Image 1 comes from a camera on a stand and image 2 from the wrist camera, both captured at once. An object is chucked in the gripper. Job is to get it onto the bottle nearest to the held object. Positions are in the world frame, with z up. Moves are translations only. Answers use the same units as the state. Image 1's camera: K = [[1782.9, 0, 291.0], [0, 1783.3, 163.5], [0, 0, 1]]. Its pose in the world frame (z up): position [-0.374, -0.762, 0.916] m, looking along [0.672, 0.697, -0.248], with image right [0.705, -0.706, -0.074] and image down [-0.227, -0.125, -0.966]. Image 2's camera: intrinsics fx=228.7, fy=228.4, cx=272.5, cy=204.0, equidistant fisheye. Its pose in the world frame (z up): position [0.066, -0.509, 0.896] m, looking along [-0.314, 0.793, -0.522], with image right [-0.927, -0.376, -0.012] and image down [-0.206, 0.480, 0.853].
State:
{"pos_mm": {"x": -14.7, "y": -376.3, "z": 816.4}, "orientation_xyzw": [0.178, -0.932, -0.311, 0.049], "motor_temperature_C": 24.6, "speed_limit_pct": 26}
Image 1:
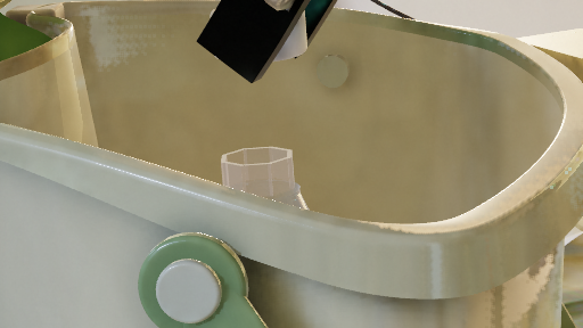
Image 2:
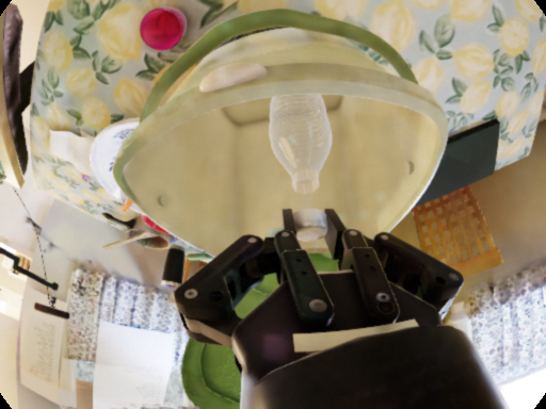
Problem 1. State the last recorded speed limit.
26%
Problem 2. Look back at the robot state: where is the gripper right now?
{"x": -14.7, "y": -376.3, "z": 816.4}
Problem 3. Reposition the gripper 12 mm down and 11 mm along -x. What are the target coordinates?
{"x": -25.7, "y": -376.3, "z": 804.4}
